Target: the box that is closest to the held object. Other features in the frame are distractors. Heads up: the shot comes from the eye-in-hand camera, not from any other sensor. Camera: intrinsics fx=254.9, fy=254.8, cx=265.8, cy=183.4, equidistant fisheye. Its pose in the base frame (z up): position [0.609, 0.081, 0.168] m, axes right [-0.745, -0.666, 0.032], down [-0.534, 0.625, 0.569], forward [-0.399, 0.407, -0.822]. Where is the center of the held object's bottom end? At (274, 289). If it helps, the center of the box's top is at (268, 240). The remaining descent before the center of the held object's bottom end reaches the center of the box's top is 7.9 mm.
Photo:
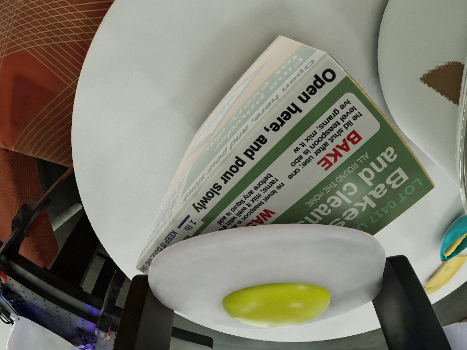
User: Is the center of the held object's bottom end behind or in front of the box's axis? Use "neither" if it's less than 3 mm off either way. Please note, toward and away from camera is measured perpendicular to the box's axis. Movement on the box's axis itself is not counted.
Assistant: Behind
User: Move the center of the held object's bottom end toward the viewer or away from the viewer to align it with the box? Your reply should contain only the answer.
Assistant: Toward
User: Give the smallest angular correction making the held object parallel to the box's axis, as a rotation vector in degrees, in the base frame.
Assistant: [5, 7, 0]
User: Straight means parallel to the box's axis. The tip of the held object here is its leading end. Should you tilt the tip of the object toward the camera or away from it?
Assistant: away
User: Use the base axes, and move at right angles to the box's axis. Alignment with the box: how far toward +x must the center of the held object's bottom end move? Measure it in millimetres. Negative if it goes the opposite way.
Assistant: 10
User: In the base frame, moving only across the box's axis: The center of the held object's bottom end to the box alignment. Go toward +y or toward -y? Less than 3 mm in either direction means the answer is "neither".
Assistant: -y
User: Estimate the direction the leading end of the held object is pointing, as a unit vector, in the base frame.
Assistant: [0.12, -0.09, -0.99]
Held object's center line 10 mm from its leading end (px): (277, 320)
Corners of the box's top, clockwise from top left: (329, 48), (436, 188), (241, 317), (131, 269)
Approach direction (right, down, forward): [-0.03, -0.57, 0.82]
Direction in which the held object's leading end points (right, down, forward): [-0.05, -0.68, 0.73]
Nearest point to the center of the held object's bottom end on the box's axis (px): (269, 262)
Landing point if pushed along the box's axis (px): (273, 268)
